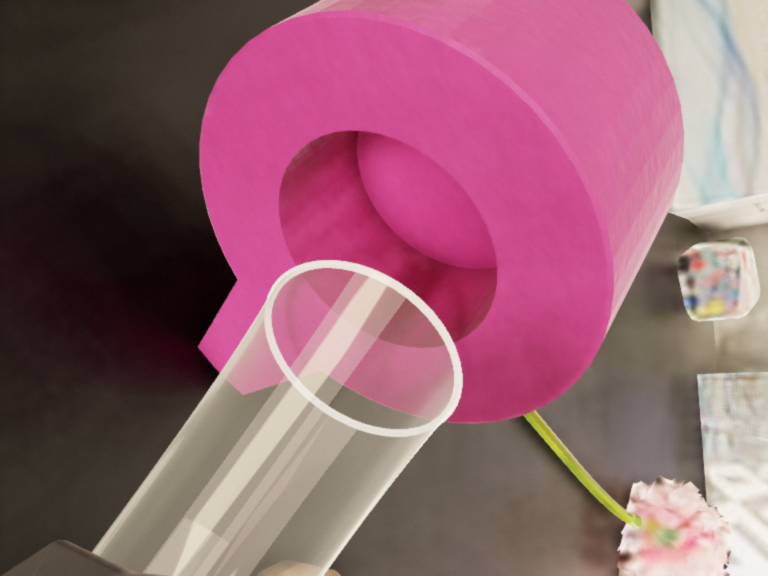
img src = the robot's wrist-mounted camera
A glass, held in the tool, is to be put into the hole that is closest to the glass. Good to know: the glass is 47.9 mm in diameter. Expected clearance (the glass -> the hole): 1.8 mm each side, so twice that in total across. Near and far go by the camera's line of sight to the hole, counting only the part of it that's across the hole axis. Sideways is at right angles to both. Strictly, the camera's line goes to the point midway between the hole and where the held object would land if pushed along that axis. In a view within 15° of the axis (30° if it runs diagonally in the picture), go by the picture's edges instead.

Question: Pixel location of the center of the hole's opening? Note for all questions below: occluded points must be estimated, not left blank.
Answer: [381, 247]

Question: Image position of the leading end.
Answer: [360, 351]

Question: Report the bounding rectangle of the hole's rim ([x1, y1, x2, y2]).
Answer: [278, 131, 497, 347]

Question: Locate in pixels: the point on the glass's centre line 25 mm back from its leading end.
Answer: [304, 429]

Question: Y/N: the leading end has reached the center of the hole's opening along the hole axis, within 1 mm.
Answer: No

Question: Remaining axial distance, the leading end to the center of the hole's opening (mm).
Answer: 8 mm

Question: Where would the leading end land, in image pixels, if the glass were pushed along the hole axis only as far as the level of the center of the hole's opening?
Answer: [377, 331]

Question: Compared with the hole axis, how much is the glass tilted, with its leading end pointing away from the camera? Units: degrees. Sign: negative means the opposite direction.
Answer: 3

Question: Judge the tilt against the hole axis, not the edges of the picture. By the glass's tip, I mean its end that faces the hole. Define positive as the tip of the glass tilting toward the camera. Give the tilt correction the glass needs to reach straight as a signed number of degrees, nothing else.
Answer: 3

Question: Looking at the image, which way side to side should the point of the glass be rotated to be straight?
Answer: Right

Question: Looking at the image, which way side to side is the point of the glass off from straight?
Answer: Left

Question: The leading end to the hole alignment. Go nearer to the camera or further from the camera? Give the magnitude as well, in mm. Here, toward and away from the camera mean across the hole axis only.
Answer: 21 mm nearer

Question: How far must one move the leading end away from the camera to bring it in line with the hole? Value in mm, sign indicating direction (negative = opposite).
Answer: -21

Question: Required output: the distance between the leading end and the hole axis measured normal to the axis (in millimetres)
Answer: 24

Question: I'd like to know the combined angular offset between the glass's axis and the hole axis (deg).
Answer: 5
